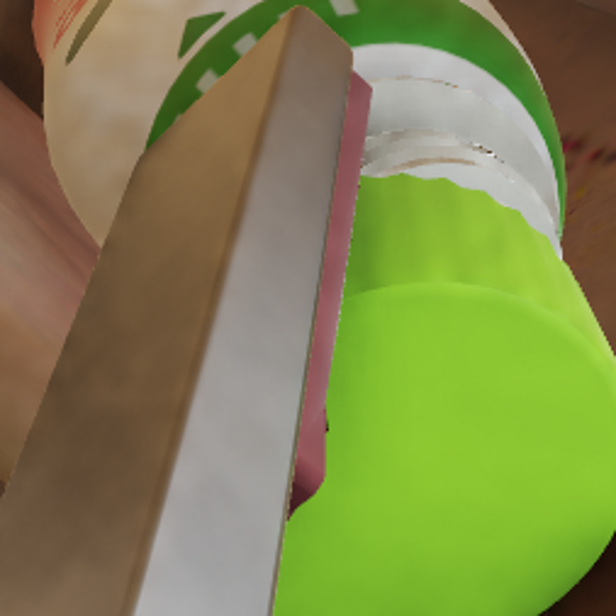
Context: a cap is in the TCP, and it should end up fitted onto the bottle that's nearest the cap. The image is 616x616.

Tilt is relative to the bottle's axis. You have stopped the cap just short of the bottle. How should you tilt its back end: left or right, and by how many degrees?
Right, 6°

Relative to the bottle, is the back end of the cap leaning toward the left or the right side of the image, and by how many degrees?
Toward the left side, 6 degrees

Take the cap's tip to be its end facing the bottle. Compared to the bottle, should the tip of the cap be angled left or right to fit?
Left.

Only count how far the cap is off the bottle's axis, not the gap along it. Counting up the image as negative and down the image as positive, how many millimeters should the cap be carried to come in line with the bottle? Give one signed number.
+2.5 mm

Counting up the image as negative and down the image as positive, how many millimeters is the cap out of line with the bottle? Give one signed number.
-2.5 mm

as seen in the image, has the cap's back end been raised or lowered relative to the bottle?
it's been lowered.

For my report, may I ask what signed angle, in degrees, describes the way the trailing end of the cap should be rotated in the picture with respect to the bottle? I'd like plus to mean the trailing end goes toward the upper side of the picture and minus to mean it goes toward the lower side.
+7°

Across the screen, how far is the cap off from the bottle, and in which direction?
10.8 mm to the left

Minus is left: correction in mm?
10.8 mm

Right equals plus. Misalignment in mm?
-10.8 mm
